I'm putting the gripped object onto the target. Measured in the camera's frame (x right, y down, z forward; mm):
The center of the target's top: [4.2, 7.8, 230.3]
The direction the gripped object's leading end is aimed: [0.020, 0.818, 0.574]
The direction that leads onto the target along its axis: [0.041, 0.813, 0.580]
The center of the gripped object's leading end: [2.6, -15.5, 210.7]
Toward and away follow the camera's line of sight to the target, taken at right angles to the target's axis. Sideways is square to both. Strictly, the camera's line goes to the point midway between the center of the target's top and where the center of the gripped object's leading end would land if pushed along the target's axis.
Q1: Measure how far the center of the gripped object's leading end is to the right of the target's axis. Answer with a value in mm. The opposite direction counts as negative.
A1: -0.4

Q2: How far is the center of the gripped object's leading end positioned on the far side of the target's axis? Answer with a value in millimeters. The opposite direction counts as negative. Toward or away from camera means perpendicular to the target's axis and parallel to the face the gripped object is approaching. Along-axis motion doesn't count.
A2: -2.4

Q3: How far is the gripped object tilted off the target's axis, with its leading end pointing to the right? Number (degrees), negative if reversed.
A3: -1
